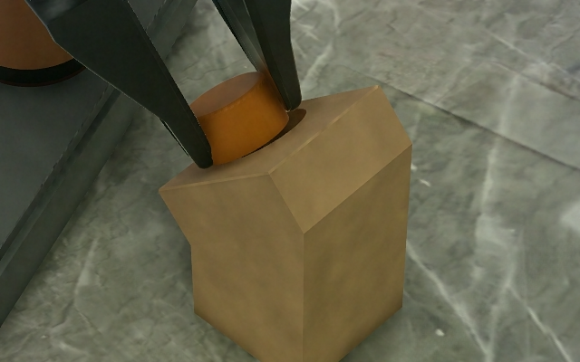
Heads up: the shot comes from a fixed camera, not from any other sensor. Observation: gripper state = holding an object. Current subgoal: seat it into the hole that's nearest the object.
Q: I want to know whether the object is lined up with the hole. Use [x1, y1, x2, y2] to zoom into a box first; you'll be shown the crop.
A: [170, 30, 350, 210]
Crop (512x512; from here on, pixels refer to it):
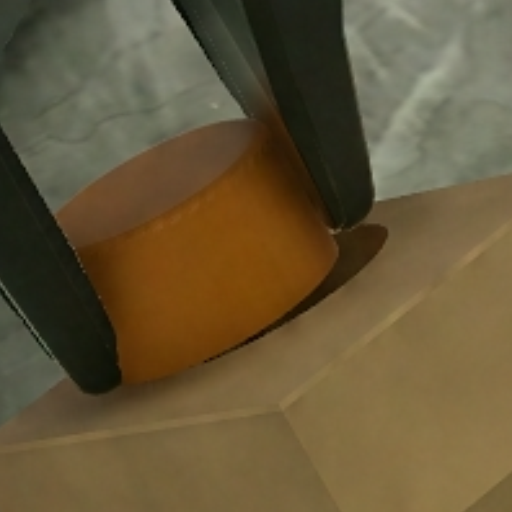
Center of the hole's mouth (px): (265, 298)
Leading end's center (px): (218, 309)
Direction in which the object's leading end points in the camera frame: [0.46, 0.83, 0.32]
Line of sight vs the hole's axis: 77.2°
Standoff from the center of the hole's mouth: 0.0016 m
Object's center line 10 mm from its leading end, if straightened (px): (170, 227)
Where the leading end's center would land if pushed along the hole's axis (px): (225, 322)
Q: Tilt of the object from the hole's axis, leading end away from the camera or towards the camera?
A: Away
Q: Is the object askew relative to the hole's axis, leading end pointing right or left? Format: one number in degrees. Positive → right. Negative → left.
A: -0.9
